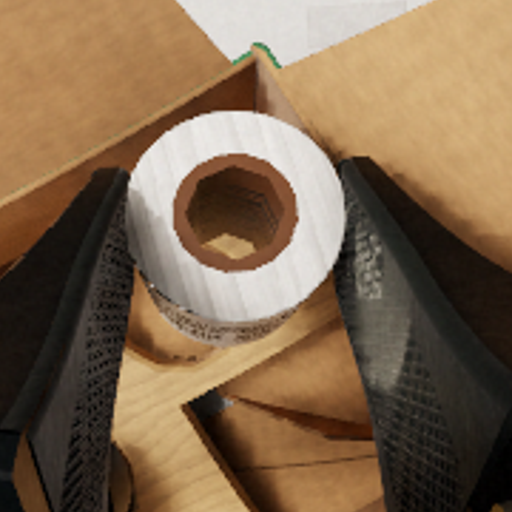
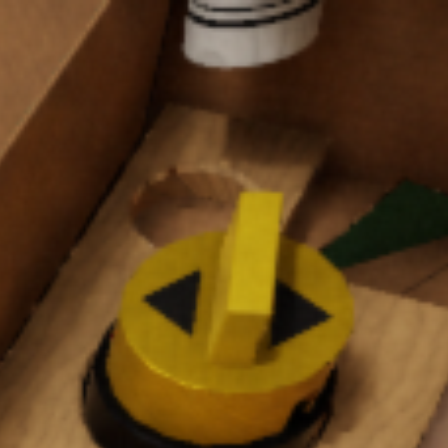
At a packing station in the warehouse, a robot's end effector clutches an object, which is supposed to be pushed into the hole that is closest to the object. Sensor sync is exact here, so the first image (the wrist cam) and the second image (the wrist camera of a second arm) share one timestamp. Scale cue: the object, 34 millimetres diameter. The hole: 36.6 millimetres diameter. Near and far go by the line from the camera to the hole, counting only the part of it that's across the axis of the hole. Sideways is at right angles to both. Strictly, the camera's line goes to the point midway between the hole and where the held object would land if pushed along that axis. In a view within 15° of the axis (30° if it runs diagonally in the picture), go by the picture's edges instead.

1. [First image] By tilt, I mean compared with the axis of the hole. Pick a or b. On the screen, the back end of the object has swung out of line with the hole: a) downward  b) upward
b
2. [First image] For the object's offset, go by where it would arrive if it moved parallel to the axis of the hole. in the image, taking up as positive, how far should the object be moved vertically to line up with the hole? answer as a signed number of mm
-11.8 mm
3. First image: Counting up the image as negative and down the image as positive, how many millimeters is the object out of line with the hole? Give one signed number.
-11.8 mm
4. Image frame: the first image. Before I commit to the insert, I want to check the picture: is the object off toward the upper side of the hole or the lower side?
It's off toward the upper side in the picture.
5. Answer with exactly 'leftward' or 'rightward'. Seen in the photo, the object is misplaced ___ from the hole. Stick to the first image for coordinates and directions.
rightward
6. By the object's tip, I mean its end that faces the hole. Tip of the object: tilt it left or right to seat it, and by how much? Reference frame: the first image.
Right by 2.9°
